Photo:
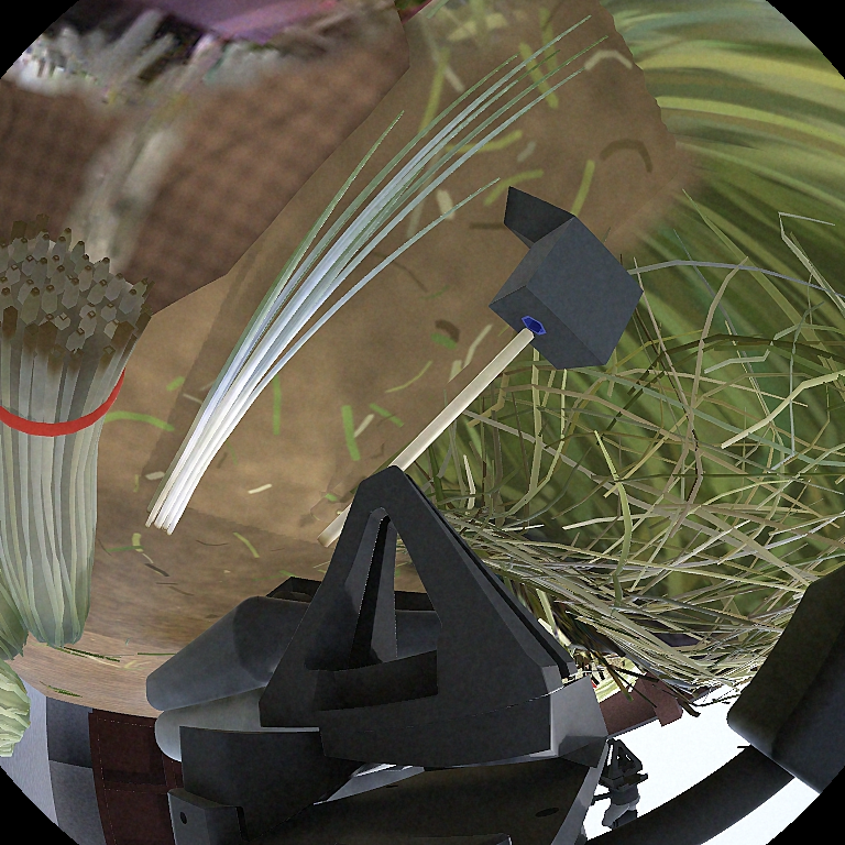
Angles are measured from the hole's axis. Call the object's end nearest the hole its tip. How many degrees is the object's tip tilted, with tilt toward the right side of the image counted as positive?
9°
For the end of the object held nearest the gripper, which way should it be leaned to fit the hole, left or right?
right
